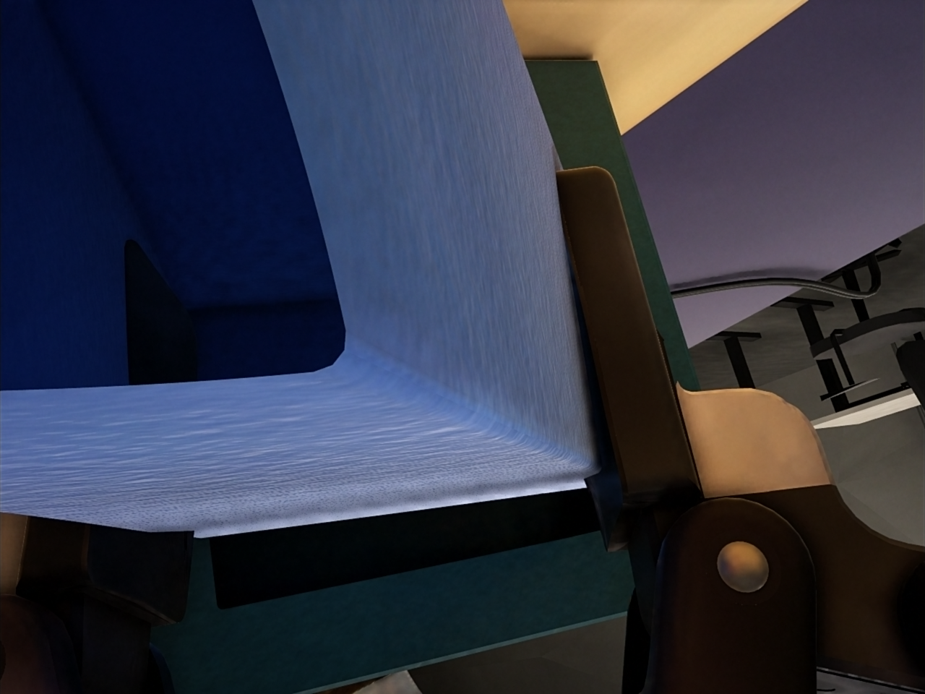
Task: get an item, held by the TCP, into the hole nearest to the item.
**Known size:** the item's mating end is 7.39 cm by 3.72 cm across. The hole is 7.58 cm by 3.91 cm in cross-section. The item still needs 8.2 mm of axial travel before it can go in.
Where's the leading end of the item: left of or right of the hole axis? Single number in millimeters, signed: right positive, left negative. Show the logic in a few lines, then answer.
Leading end at (416, 398), hole at (426, 451)
Gap along the axis ≈ 8.2 mm
Pushed straight in, it lands at (406, 411)
Its miss has a component of 20.9 px left
Scale that way ≈ 5.51 px/mm
Offset = 20.9 / 5.51 = 3.8 mm
Answer: -3.8
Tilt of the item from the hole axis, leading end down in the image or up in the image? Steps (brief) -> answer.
Leading end at (416, 398)
50 mm back along its center line: (480, 318)
If it were straight, that would be at (511, 272)
The difference has a component of 48.0 px down in the image
At about 8.04 px/mm, that's 48.0 / 8.04 = 6.0 mm
Its back end leans asin(6.0 / 50) = 7° that way, so its leading end points up in the image
Answer: up
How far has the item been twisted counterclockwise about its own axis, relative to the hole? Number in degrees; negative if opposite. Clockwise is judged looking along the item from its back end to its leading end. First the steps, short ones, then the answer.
Across its leading end, its midline runs from (403, 294) to (429, 508)
Matched to the hole, that would run from (397, 295) to (436, 507)
So it's rolled about 3° clockwise
Answer: -3
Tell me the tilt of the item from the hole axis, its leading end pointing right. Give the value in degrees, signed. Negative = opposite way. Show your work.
Leading end at (416, 398)
50 mm back along its center line: (480, 318)
If it were straight, that would be at (511, 272)
The difference has a component of 30.3 px left
At about 8.47 px/mm, that's 30.3 / 8.47 = 3.6 mm
Its back end leans asin(3.6 / 50) = 4° that way, so its leading end points right
Answer: 4
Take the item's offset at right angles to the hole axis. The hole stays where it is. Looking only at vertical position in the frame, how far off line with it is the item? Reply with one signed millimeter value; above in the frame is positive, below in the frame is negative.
+6.9 mm
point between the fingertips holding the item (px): (357, 235)
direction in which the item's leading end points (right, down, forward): [-0.20, 0.24, 0.95]
